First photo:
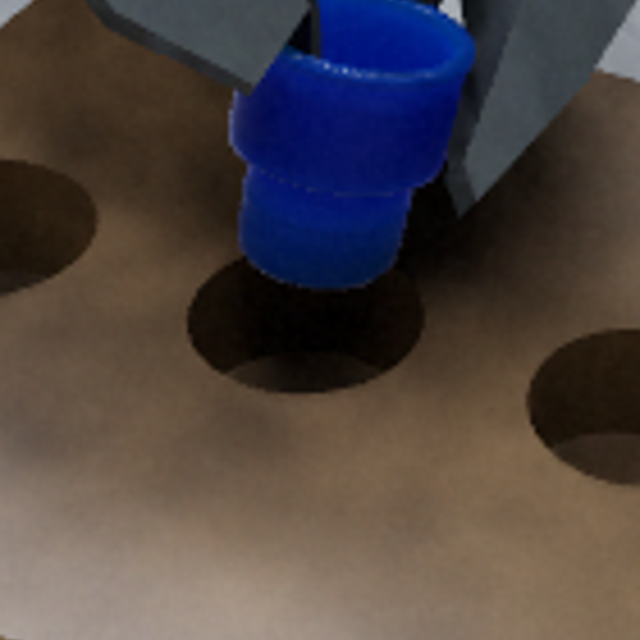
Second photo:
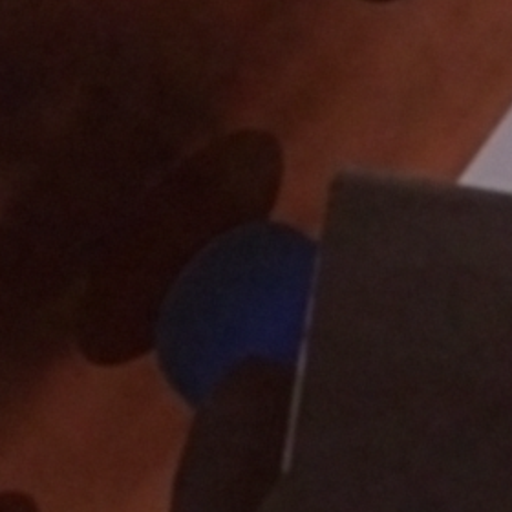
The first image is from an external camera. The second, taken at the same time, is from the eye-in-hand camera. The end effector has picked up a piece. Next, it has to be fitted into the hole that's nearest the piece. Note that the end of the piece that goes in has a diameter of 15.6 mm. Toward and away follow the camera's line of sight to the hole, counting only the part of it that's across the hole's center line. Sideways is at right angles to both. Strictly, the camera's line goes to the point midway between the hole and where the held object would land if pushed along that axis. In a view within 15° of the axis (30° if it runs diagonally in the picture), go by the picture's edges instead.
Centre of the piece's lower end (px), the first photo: (316, 255)
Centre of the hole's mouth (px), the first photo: (308, 315)
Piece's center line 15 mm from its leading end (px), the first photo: (350, 83)
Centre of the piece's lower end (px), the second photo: (223, 298)
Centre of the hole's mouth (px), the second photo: (183, 250)
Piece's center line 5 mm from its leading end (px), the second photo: (282, 346)
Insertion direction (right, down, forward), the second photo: [-0.71, -0.57, 0.41]
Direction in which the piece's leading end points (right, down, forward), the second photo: [-0.65, -0.49, 0.58]
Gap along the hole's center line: 5 mm
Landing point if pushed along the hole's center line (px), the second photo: (167, 251)
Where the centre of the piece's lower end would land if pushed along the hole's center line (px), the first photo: (313, 300)
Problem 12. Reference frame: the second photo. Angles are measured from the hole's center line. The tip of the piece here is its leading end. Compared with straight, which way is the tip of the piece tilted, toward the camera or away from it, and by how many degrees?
Away from the camera, 11°
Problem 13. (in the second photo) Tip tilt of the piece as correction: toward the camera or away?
As correction, the tip should be tilted 11° toward the camera.
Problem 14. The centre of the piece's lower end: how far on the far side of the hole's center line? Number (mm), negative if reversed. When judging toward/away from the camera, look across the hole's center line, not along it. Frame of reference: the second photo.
-2
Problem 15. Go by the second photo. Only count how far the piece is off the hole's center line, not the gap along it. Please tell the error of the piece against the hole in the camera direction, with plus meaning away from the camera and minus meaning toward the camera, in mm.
-2 mm
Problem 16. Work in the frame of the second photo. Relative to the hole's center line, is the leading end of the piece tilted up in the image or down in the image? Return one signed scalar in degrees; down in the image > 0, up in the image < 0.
+1
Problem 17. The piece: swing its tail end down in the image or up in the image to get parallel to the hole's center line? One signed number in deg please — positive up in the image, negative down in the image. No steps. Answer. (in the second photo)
-1
